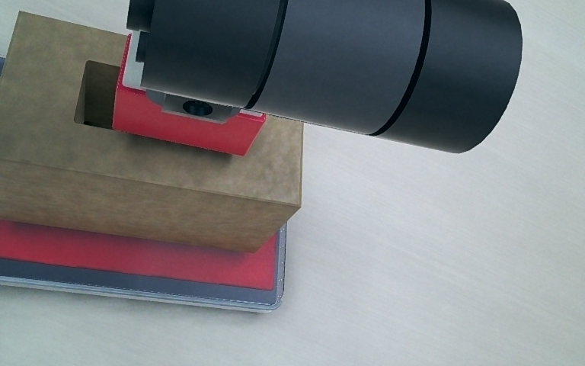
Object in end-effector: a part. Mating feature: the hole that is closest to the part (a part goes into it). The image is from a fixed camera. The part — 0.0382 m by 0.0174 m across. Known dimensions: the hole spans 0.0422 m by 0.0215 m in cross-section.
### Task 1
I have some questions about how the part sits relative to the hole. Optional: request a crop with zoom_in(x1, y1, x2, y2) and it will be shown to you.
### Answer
zoom_in(40, 0, 360, 320)
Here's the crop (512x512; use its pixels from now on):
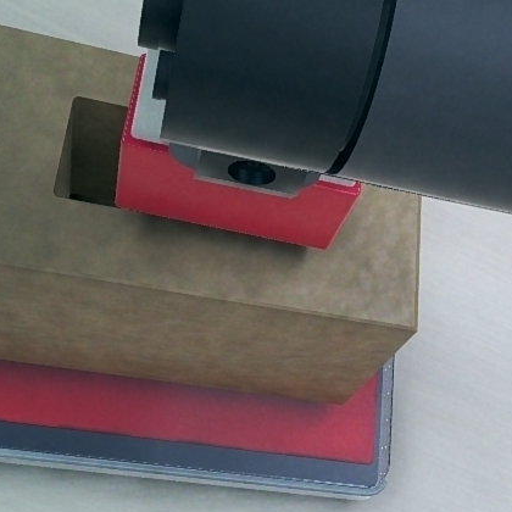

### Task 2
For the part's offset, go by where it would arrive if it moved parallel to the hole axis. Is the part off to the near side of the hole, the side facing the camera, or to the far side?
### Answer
near

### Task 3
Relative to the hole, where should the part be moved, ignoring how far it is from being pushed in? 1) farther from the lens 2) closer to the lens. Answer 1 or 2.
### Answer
1

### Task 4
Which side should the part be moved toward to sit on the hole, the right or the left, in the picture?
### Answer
left

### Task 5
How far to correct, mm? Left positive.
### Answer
9.5 mm

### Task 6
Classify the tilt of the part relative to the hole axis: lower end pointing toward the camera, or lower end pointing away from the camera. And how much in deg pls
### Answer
Away, 1°

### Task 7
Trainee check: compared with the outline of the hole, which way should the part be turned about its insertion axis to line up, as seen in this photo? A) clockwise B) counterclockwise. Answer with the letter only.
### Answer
B

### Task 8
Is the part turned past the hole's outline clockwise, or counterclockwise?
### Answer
clockwise

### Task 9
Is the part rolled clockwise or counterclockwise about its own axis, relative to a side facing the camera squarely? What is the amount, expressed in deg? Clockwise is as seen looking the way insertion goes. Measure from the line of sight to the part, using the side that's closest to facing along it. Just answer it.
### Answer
Counterclockwise, 8°

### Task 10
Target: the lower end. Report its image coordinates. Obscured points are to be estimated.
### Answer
(231, 187)

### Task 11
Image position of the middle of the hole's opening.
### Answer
(181, 167)

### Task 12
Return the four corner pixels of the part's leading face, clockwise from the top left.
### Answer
(132, 123), (336, 170), (327, 251), (113, 207)

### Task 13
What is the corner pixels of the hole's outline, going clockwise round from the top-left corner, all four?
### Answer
(73, 95), (296, 143), (287, 239), (52, 195)

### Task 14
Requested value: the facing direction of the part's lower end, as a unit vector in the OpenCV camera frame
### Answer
[-0.32, 0.37, 0.87]

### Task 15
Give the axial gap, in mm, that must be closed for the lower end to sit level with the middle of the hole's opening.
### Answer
5.8 mm

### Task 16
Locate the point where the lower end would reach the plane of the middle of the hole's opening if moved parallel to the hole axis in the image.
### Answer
(225, 202)
